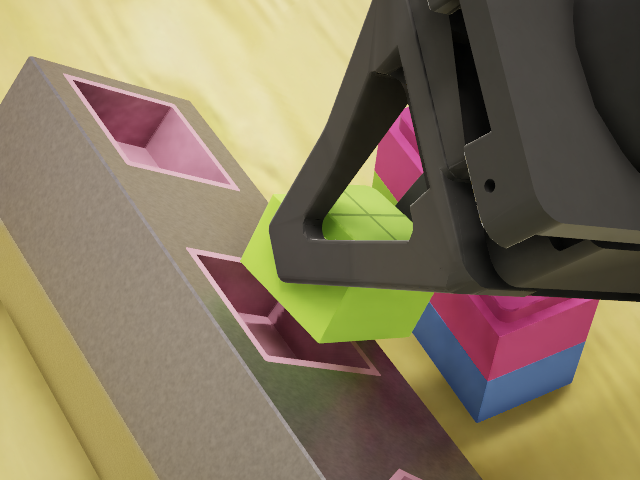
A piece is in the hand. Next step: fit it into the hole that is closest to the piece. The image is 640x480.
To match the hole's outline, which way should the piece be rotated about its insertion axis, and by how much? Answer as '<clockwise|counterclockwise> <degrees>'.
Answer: clockwise 5

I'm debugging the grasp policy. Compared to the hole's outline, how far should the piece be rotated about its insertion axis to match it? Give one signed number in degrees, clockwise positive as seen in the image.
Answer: 5°

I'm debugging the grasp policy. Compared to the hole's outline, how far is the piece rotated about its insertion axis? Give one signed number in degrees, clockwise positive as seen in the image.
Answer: -5°

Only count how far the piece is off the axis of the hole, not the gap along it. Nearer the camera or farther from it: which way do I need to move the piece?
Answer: Nearer the camera.

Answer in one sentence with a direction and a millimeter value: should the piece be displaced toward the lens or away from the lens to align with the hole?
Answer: It should be displaced 7 mm toward the lens.

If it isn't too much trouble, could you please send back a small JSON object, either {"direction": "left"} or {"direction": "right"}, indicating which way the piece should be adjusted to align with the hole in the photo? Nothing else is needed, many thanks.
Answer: {"direction": "left"}

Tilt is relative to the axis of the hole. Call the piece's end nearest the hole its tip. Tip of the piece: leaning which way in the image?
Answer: Right

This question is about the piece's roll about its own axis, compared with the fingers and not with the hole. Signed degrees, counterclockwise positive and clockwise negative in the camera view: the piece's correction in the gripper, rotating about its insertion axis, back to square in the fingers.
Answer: -5°

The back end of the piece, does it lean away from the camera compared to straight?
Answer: No
